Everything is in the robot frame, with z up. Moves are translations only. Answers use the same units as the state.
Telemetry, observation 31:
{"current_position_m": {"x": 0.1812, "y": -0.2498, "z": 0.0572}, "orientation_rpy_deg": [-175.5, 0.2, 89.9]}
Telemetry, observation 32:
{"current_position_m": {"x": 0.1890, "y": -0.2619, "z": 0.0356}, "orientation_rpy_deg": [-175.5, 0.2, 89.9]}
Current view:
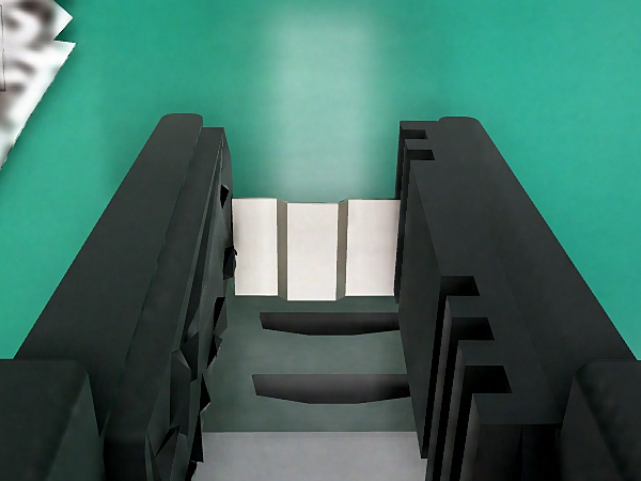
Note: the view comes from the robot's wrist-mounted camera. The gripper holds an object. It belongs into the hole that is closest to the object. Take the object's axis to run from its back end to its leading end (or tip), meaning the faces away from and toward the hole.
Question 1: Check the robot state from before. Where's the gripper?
{"x": 0.1890, "y": -0.2619, "z": 0.0356}

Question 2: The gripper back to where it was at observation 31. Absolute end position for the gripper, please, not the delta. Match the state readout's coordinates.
{"x": 0.1812, "y": -0.2498, "z": 0.0572}
